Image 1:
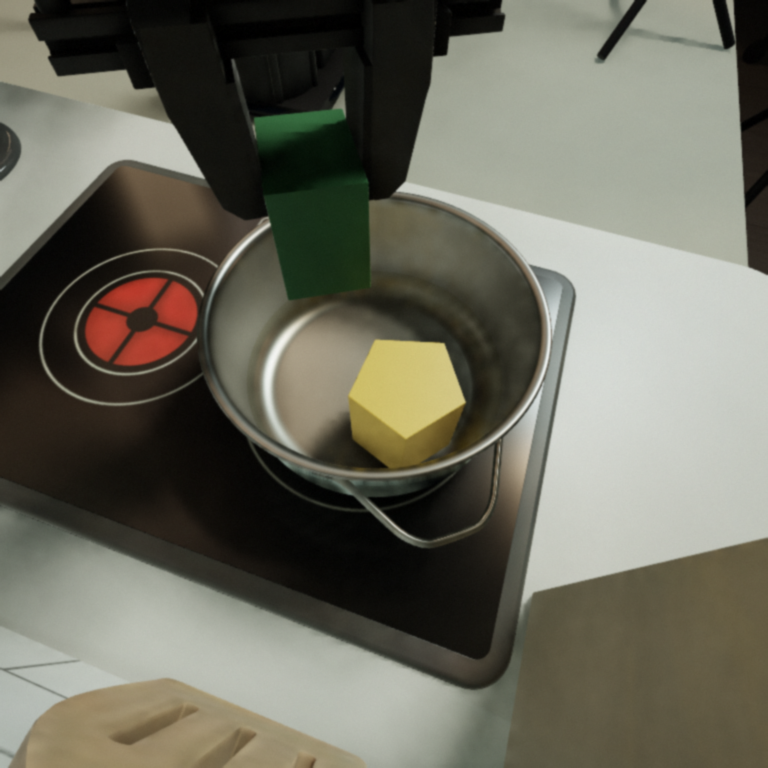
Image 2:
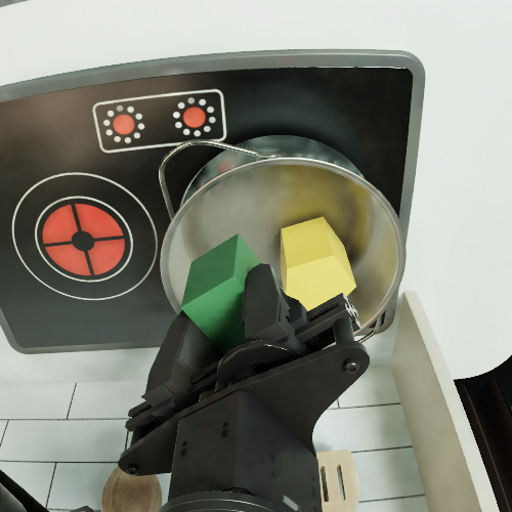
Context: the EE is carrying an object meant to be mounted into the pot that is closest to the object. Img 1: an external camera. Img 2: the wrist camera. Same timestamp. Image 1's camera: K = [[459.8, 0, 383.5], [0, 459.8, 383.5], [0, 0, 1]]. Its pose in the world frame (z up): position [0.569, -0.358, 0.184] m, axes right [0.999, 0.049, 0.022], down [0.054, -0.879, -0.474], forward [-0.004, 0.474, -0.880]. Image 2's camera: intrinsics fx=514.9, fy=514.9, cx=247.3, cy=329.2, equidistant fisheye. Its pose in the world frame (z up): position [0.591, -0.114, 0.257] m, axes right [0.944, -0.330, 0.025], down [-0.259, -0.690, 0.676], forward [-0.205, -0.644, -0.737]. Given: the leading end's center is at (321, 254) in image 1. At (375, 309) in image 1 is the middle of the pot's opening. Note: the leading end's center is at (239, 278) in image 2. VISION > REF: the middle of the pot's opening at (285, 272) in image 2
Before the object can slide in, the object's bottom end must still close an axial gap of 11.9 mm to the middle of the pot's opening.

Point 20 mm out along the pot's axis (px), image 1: (376, 269)
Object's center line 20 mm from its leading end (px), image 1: (314, 200)
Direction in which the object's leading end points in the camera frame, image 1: [-0.01, 0.56, 0.83]
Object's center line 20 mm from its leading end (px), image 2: (237, 303)
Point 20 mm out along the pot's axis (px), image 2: (288, 298)
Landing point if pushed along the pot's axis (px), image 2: (239, 263)
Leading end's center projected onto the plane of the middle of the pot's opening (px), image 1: (324, 277)
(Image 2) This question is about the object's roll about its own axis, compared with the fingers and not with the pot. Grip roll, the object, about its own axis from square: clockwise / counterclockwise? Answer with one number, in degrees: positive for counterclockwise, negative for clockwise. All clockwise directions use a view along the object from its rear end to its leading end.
-2
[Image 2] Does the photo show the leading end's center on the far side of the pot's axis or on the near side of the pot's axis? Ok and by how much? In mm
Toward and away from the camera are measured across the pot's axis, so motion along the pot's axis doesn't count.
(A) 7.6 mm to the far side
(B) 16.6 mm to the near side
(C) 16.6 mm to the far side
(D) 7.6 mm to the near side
D
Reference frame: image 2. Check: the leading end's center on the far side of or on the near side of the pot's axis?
Near side
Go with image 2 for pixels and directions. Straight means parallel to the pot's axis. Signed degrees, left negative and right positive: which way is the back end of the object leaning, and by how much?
-3°
